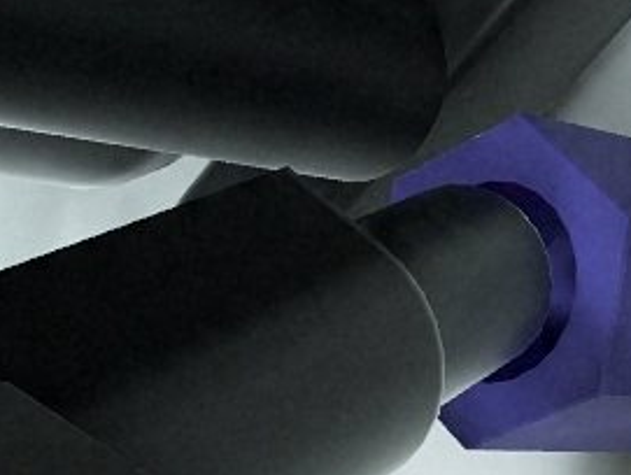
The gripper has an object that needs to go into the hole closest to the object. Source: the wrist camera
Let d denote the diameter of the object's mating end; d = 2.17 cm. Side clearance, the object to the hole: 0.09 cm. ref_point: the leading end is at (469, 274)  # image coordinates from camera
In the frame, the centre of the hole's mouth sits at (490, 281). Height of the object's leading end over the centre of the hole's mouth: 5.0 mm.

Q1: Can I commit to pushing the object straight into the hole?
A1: No. Swing the object's back end 17 degrees toward the top of the picture and 12 degrees further from the camera, pivoting on its leading end. Then guide it straight in.
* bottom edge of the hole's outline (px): (478, 382)
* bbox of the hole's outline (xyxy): [411, 180, 576, 383]
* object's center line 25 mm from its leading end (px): (362, 330)
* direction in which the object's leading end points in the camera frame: [0.53, -0.25, 0.81]
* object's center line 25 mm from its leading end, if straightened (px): (326, 256)
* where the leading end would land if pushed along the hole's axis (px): (494, 277)
